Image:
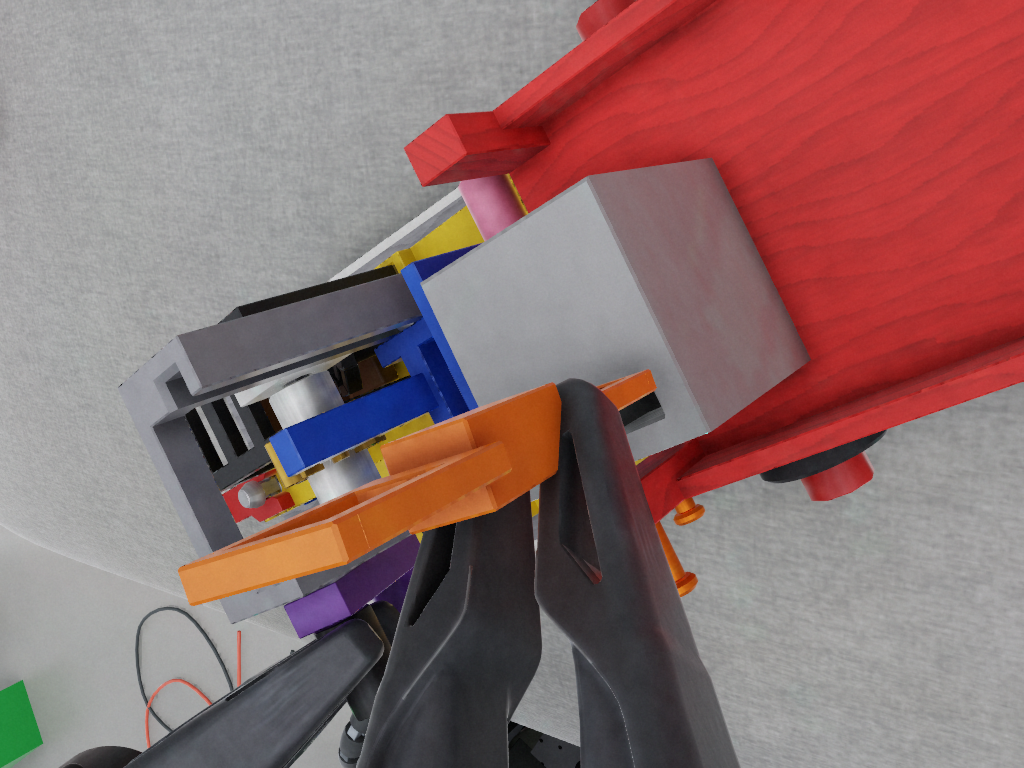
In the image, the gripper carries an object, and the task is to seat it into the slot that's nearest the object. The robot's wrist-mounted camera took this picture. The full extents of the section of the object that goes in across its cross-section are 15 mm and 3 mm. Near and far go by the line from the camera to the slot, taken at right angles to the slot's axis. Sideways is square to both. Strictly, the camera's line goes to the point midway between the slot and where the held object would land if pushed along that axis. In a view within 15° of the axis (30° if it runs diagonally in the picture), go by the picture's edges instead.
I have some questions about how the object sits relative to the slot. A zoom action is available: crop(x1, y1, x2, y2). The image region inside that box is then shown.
crop(310, 70, 820, 580)
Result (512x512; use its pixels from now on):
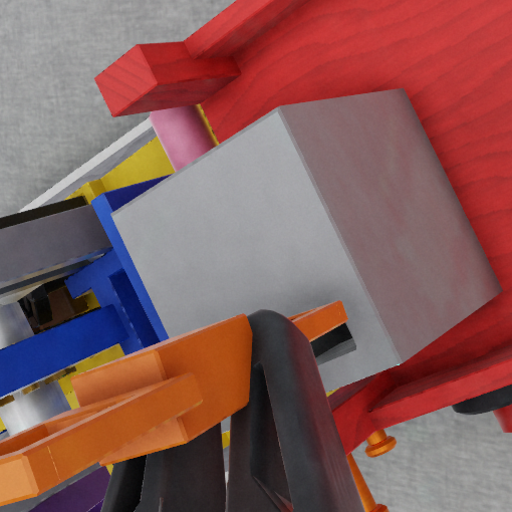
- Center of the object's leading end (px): [295, 326]
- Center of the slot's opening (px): [303, 352]
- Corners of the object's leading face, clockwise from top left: [244, 331], [341, 299], [349, 320], [251, 351]
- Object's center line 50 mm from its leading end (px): [112, 416]
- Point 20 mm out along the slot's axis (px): [231, 394]
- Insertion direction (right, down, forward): [0.56, -0.24, 0.79]
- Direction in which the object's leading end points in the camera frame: [0.41, -0.15, 0.90]
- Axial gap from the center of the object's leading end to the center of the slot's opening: 9 mm
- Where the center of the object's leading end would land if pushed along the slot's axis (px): [326, 310]
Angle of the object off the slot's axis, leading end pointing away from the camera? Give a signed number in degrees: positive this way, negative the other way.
11
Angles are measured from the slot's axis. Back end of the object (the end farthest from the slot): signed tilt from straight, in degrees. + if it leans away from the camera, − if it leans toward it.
-11°
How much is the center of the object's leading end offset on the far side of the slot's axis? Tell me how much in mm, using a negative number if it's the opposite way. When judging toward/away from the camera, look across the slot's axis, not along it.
-7
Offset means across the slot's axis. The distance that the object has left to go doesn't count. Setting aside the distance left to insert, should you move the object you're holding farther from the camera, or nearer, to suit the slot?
Farther
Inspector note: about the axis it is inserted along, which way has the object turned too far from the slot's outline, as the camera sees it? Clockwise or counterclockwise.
clockwise
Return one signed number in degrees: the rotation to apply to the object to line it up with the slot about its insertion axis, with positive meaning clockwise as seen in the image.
-6
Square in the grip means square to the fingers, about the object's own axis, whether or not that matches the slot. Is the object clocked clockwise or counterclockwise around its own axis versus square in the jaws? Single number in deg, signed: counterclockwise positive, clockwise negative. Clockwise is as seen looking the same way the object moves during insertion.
-1
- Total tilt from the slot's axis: 11°
